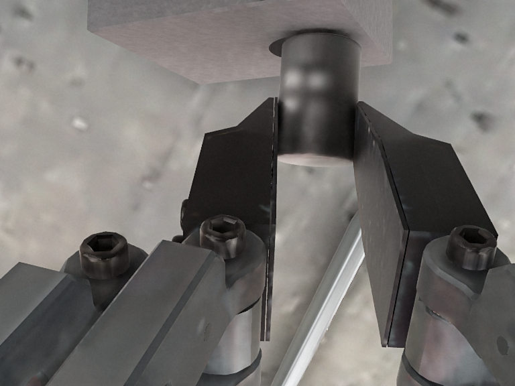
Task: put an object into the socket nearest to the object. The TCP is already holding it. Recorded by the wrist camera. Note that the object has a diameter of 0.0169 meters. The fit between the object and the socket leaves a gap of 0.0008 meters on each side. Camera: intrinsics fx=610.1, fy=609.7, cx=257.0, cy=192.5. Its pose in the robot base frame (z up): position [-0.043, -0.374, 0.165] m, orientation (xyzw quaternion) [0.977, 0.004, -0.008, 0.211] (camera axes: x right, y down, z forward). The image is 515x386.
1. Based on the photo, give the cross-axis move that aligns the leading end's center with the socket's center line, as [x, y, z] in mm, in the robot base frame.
[-2.1, -2.8, -5.1]

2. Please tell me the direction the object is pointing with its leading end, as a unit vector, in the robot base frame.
[0.06, 0.87, -0.49]

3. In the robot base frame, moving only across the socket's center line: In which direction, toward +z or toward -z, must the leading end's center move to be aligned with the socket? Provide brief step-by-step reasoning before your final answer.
Move to the right ≈ -2.5 mm, along [1.00, 0.04, 0.07]
Move further from the camera ≈ 5.6 mm, along [0.08, -0.48, -0.87]
z: -2.5 × 0.07 + 5.6 × -0.87 = -5.0 mm
Final answer: -z

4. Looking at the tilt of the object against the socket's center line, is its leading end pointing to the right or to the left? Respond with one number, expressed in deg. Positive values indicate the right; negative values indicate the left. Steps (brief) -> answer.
Leading end at (321, 45)
20 mm back along its center line: (315, 137)
If it were straight, that would be at (321, 137)
The difference has a component of 6.0 px to the left
At about 4.74 px/mm, that's 6.0 / 4.74 = 1.3 mm
Its rear end leans asin(1.3 / 20) = 4° that way, so its leading end points to the right
Final answer: 4

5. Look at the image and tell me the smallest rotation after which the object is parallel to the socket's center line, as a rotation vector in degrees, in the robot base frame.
[0, 2, 3]

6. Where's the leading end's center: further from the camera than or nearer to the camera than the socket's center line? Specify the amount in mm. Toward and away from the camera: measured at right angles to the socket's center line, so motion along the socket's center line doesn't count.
5.6 mm nearer

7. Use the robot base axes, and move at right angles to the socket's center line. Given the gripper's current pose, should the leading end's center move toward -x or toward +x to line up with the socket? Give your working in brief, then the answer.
Move to the right ≈ -2.5 mm, along [1.00, 0.04, 0.07]
Move further from the camera ≈ 5.6 mm, along [0.08, -0.48, -0.87]
x: -2.5 × 1.0 + 5.6 × 0.08 = -2.1 mm
Final answer: -x

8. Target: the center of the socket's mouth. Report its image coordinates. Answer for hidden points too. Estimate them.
(310, 48)

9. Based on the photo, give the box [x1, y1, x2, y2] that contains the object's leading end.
[282, 31, 361, 58]

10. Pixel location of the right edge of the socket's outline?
(352, 47)

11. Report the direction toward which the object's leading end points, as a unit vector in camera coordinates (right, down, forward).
[0.08, -0.99, 0.08]

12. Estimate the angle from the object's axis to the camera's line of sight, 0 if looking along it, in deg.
71

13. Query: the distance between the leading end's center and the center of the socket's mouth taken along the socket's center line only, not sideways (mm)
1.2

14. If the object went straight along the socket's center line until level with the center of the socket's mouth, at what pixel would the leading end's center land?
(321, 40)
